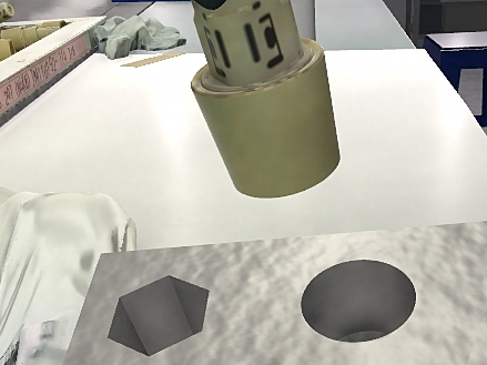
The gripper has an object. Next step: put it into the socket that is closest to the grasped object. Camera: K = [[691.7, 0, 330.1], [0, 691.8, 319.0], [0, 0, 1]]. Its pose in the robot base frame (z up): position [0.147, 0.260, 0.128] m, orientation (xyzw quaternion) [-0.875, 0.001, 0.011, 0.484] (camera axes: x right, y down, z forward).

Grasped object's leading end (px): (286,169)
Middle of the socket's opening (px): (357,298)
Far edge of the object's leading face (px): (284,144)
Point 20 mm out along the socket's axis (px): (348,227)
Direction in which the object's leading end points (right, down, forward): [0.22, 0.74, 0.64]
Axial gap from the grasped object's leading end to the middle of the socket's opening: 32.9 mm
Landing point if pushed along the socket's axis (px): (312,295)
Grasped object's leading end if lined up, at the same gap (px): (341,171)
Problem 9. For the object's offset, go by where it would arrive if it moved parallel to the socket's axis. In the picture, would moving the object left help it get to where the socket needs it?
No
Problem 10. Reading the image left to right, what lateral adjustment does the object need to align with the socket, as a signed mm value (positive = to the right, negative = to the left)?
+9.5 mm
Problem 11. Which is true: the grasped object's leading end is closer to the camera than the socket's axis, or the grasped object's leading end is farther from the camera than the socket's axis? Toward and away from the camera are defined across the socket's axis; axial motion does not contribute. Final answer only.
Farther
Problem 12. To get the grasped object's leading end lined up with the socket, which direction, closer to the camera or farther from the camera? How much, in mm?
Closer, 3.4 mm
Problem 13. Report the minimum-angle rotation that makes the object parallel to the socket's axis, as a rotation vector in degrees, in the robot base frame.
[7, 5, 2]
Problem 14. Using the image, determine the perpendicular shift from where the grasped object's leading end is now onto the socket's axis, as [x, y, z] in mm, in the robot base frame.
[9.8, -2.4, 0.3]
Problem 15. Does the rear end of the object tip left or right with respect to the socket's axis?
Left
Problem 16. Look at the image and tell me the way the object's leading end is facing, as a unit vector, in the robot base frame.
[0.19, 0.15, -0.97]
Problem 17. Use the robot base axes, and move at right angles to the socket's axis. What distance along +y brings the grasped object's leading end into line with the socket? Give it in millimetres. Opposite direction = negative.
-2.4
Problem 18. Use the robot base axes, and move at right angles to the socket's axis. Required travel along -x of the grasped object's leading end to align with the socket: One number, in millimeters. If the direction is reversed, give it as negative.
-9.8
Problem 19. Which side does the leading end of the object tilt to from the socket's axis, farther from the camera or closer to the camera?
Closer
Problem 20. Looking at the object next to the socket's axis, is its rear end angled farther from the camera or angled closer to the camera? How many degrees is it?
Farther, 7°
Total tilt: 9°
